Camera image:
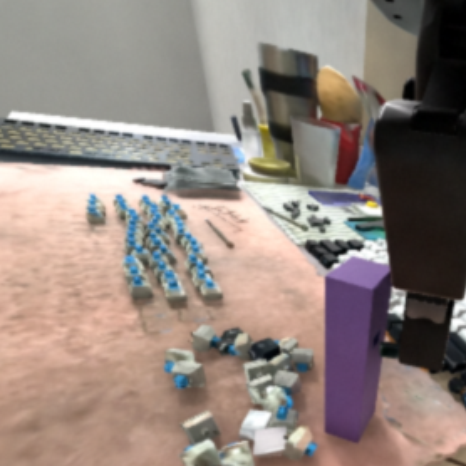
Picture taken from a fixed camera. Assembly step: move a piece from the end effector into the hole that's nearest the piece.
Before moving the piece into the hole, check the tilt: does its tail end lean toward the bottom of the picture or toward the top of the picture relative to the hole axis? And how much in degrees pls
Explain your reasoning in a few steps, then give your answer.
Leading end at x=378, y=347
10 mm back along its center line: x=397, y=350
If it were straight, that would be at x=396, y=353
The difference has a component of 2.3 px toward the top of the picture
At about 1.95 px/mm, that's 2.3 / 1.95 = 1.2 mm
Its tail end leans asin(1.2 / 10) = 7° that way, so its leading end points toward the bottom of the picture
Final answer: 7° up
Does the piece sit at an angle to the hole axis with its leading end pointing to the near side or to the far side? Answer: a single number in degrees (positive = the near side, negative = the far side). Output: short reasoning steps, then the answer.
If it were straight, the piece would be seen about 77° from end-on
It's seen about 75° from end-on
Its tail end leans 77 - 75 = 2° to the near side, so its leading end points to the far side
Final answer: -2
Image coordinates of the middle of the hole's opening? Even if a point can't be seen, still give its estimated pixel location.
x=376, y=339
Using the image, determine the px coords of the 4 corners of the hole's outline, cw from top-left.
x=380, y=328, x=379, y=340, x=372, y=350, x=373, y=337
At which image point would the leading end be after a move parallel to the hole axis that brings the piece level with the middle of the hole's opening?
x=375, y=346
